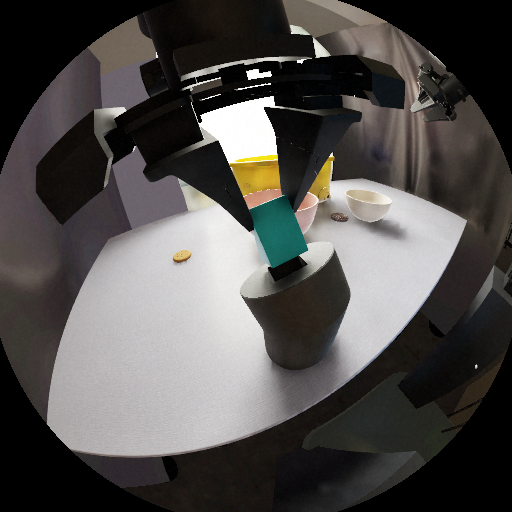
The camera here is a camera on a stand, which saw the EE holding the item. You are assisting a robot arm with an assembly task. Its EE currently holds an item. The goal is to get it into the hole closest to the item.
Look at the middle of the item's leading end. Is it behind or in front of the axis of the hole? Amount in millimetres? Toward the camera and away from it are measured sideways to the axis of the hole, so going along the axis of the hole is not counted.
Unclear from this view: probably between 7.0 mm in front and 4.0 mm behind. A closer look or another angle would help.
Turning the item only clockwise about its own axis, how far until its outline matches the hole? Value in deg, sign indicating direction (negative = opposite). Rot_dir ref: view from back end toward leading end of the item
+12
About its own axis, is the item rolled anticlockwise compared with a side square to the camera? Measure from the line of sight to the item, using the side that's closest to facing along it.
Yes
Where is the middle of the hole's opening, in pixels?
[284, 266]
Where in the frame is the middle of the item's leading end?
[282, 256]
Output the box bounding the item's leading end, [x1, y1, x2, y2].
[260, 246, 309, 268]
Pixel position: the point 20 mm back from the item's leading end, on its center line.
[272, 232]
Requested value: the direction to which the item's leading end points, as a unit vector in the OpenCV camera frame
[0.40, 0.90, 0.17]
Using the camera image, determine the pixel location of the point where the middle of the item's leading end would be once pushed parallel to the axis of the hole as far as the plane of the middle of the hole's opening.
[287, 265]
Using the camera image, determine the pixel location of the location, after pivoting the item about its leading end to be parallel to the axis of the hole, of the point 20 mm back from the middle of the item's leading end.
[270, 233]
